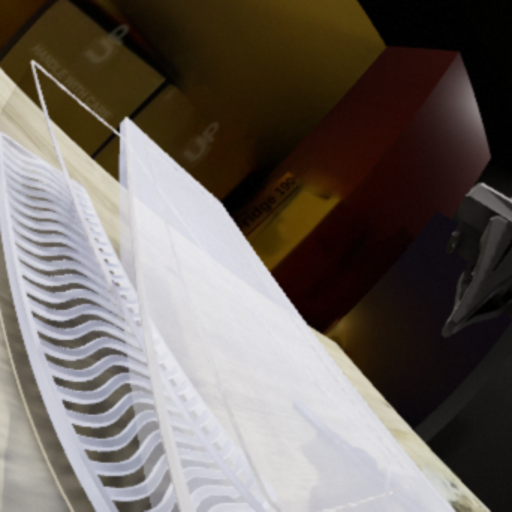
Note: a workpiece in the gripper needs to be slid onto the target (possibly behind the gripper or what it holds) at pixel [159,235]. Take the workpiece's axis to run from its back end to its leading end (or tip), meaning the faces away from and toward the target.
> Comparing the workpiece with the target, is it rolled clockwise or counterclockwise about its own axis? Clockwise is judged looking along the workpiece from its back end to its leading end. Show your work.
Across its leading end, its midline runs from (119, 194) to (286, 315)
Matched to the target, that would run from (133, 234) to (262, 285)
So it's rolled about 26° clockwise
Final answer: Clockwise

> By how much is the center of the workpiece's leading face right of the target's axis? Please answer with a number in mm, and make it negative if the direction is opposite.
27.8

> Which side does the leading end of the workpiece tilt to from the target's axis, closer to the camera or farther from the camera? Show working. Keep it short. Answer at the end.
If it were straight, the workpiece would be seen about 77° from end-on
It's seen about 76° from end-on
Its back end leans 77 - 76 = 1° closer to the camera, so its leading end points farther from the camera
Final answer: Farther

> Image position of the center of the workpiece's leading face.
(216, 268)

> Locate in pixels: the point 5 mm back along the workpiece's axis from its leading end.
(224, 261)

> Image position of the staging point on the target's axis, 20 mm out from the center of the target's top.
(191, 204)

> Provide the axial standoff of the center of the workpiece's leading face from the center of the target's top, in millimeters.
6.7 mm

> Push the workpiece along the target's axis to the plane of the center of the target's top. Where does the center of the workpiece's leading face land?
(206, 278)
